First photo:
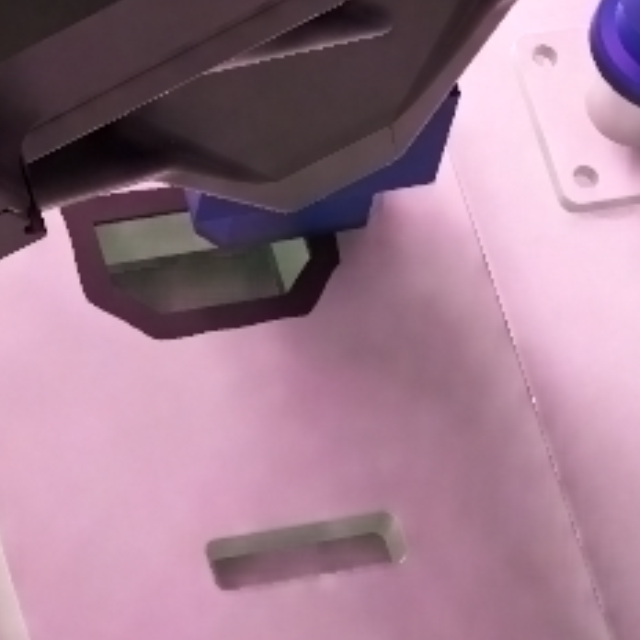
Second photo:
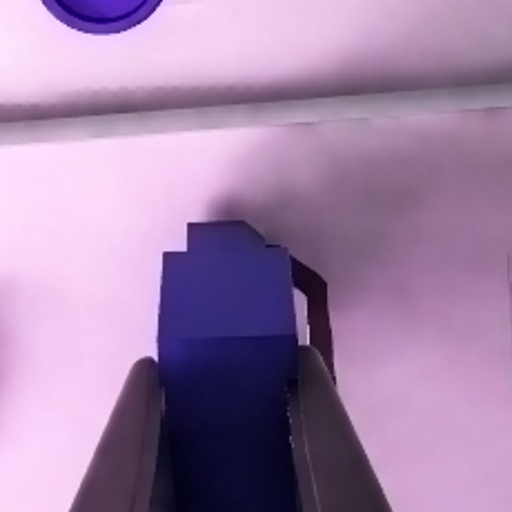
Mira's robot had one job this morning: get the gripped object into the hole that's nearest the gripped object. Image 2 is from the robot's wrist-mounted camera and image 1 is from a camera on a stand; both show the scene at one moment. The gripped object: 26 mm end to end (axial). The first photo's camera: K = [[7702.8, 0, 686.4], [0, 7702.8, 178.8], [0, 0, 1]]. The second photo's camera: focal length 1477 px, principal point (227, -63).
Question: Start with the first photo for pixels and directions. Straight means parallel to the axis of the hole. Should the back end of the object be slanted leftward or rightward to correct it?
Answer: It should be slanted rightward.

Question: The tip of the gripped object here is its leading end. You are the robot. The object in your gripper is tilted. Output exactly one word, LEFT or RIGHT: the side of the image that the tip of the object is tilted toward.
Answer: RIGHT

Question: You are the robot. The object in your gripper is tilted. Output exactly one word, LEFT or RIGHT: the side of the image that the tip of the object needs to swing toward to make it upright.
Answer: LEFT

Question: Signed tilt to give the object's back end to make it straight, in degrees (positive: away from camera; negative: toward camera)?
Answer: +4°

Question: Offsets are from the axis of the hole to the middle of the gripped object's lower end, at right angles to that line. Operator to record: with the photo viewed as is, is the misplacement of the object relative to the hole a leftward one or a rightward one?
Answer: Rightward

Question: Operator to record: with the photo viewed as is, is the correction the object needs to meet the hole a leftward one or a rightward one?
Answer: Leftward

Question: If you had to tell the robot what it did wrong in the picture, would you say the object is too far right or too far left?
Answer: I'd say it's too far right.

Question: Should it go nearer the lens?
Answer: Yes

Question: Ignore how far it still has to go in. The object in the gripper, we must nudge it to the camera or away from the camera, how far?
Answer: To the camera, 7.0 mm.

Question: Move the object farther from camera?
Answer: No
